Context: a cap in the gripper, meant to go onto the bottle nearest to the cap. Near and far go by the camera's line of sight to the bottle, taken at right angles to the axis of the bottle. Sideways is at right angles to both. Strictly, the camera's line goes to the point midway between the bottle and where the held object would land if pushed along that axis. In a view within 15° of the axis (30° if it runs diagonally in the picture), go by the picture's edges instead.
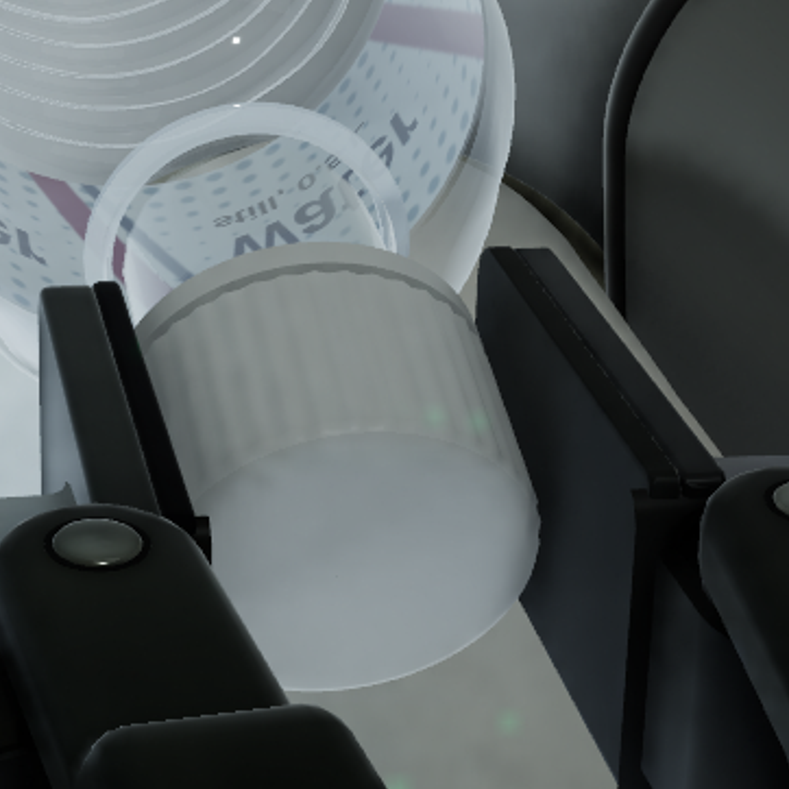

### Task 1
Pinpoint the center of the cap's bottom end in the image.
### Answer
[294, 382]
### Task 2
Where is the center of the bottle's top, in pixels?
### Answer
[281, 352]
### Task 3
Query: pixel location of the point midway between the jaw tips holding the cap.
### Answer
[292, 392]
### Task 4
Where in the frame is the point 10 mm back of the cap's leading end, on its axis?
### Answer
[322, 482]
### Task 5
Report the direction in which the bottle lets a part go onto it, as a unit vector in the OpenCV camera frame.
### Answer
[-0.03, -0.39, 0.92]
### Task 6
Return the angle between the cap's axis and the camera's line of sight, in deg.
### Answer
46°
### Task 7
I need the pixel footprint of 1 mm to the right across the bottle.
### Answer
12.4
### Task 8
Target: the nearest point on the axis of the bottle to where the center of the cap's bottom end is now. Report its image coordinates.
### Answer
[319, 454]
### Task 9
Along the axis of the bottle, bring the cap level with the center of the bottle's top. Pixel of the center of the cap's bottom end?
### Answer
[258, 283]
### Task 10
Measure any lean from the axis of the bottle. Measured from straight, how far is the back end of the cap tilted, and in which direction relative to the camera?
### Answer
13°, away from the camera
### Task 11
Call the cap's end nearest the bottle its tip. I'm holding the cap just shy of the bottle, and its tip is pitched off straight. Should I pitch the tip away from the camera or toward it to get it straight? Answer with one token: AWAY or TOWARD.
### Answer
AWAY
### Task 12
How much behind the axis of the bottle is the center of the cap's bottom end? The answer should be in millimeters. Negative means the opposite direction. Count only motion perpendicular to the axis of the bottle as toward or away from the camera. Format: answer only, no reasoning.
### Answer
-6.7
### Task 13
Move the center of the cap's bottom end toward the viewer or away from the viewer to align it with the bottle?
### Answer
away
